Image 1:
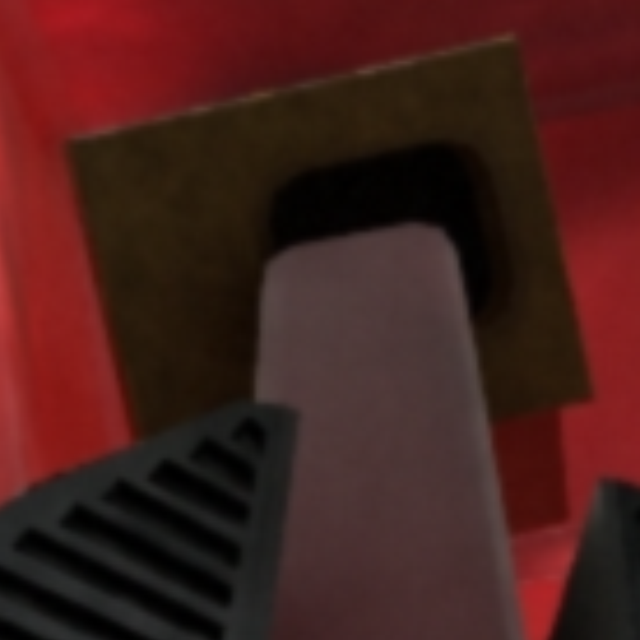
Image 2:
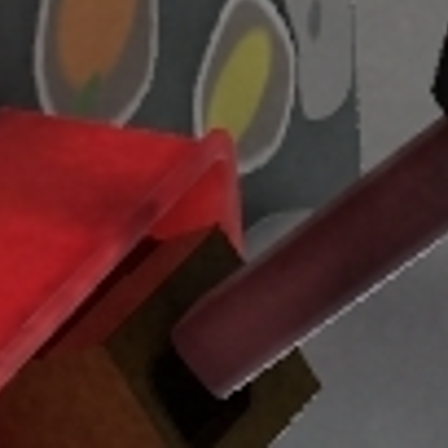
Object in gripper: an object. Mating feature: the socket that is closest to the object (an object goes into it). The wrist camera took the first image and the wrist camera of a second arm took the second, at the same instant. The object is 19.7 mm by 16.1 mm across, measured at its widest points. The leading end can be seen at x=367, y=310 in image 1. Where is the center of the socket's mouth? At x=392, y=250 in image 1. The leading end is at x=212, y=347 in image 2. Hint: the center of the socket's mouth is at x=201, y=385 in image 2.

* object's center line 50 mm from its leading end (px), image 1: x=377, y=475
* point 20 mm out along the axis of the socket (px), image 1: x=425, y=253
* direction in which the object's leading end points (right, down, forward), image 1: [0.03, -0.34, 0.94]
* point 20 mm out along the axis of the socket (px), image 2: x=268, y=368
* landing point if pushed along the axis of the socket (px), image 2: x=199, y=351
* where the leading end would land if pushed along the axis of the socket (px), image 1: x=361, y=309

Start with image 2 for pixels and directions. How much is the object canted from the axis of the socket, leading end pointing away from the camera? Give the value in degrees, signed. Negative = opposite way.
-5

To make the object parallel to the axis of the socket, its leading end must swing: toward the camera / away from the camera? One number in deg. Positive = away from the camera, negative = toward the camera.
5

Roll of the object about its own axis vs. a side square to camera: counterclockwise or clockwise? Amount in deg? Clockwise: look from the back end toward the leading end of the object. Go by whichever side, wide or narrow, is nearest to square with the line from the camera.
counterclockwise, 7 deg

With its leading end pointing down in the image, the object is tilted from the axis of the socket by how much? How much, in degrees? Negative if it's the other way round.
15

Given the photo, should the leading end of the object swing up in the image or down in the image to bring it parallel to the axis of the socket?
up

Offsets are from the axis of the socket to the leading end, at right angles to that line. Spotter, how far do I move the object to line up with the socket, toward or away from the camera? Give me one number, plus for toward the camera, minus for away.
+2 mm

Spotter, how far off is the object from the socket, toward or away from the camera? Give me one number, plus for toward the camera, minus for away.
-2 mm

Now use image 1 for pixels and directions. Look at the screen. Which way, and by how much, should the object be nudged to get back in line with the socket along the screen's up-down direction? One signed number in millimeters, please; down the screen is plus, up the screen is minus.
-6 mm
